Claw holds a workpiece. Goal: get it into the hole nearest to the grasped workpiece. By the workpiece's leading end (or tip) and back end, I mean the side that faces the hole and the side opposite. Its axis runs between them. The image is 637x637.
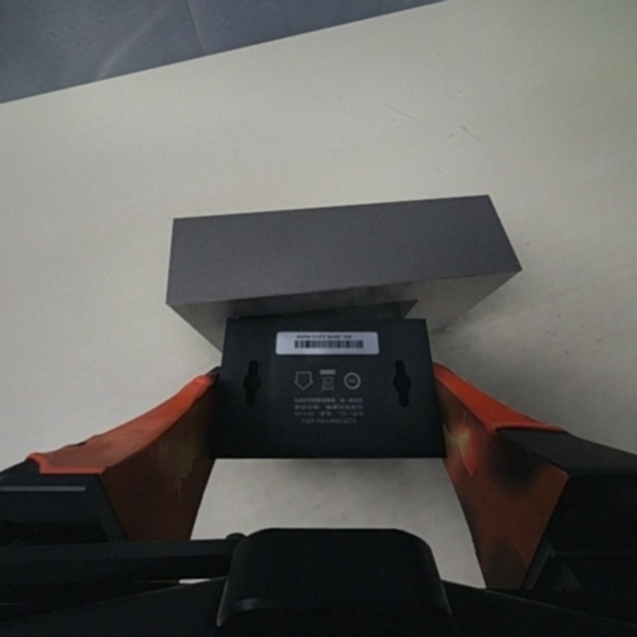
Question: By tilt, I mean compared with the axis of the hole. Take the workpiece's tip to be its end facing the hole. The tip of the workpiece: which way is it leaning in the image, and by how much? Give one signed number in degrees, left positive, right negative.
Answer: -7°
